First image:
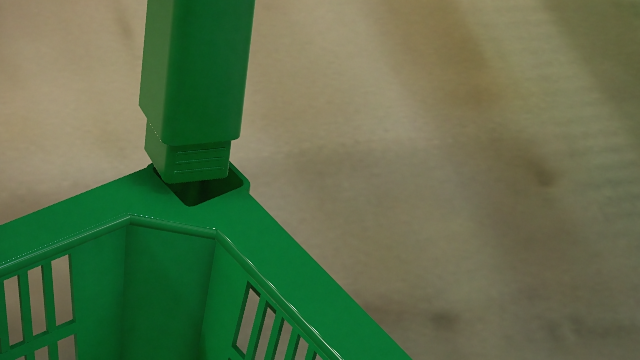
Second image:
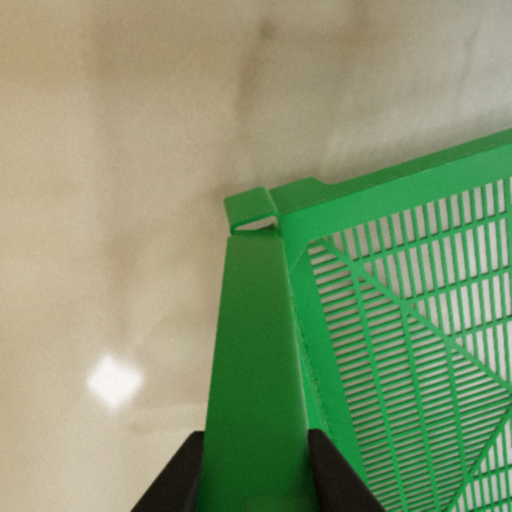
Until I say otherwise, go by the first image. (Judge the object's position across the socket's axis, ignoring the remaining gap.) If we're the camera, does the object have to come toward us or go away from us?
toward us
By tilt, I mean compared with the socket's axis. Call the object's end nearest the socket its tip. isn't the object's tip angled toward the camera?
yes
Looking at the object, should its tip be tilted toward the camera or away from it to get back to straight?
away
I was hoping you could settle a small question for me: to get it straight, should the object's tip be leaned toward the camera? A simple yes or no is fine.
No
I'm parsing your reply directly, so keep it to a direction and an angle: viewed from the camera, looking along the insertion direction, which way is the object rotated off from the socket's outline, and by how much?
clockwise 15°
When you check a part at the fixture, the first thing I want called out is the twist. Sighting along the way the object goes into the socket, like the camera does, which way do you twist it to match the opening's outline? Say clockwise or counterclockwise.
counterclockwise
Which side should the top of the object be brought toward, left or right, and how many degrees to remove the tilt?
Left, 2°
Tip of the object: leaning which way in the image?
Left
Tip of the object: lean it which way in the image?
Right
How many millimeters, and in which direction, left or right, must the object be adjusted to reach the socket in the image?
2.9 mm, right
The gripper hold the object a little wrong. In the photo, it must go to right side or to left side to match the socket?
Right side
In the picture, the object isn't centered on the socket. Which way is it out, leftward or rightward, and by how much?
Leftward, 2.9 mm
